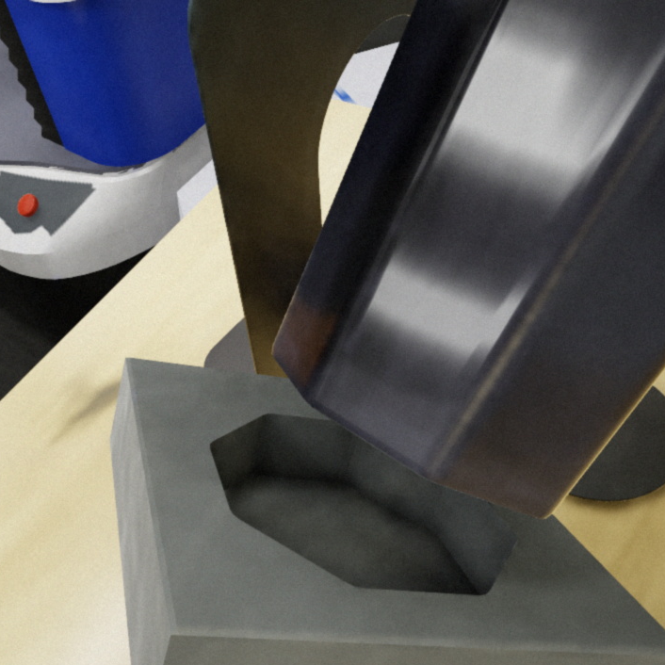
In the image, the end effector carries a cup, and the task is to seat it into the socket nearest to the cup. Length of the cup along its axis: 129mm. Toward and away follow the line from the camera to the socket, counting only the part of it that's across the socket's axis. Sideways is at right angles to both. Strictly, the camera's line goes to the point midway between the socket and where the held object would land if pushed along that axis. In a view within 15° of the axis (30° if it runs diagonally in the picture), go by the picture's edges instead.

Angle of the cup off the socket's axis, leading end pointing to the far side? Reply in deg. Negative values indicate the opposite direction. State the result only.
-9.3

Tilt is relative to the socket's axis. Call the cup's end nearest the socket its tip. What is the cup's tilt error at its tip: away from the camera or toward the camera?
The tip is off by 9.3° toward the camera.

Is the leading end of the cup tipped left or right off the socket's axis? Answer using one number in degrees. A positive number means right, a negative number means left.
-9.4

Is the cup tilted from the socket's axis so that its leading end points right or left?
Left

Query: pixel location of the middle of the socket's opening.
[359, 489]

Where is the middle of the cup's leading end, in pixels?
[410, 425]

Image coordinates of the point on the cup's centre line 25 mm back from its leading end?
[482, 299]

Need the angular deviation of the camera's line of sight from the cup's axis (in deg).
77.2

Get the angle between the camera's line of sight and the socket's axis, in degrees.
61.7

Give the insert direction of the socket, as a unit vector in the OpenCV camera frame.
[-0.21, 0.90, 0.38]

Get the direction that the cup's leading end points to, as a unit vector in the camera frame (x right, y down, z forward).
[-0.41, 0.87, 0.27]

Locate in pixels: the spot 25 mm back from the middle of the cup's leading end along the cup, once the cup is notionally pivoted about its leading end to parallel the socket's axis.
[458, 293]

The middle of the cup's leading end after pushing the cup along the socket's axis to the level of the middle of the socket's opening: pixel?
[382, 501]
